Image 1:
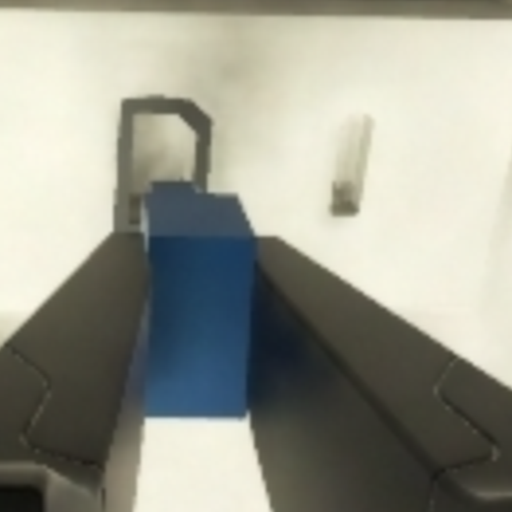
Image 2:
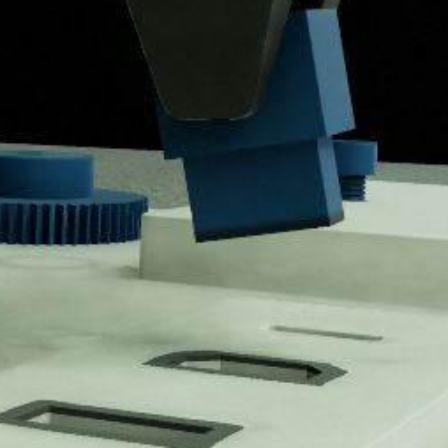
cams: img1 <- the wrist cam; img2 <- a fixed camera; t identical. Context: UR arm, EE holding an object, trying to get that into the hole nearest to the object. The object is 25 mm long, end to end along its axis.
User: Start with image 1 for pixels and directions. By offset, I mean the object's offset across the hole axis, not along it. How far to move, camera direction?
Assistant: 2 mm toward the camera.

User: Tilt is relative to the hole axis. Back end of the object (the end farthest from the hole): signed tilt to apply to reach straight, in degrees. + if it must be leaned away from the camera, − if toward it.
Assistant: 11.6°
